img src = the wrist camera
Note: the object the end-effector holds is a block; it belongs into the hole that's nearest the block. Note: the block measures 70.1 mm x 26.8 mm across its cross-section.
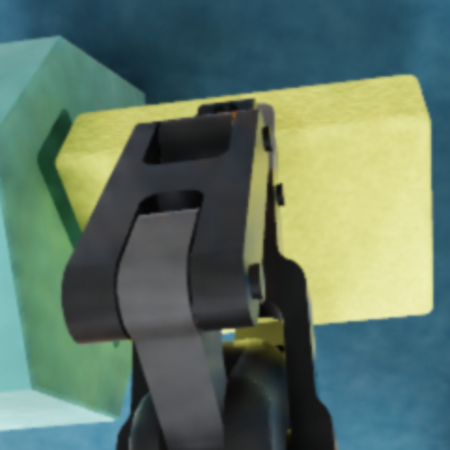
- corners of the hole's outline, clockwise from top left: (65, 104), (133, 289), (116, 352), (35, 158)
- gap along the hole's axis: 1.6 mm
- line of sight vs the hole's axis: 69 deg
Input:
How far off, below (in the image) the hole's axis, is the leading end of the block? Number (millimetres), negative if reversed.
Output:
0.3
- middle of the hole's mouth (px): (92, 234)
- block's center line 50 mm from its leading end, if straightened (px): (263, 216)
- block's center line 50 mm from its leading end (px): (263, 216)
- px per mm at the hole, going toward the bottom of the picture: 3.3
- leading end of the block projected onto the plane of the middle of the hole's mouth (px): (95, 234)
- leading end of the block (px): (100, 234)
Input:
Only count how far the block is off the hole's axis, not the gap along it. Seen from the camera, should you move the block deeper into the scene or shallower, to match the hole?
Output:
Shallower
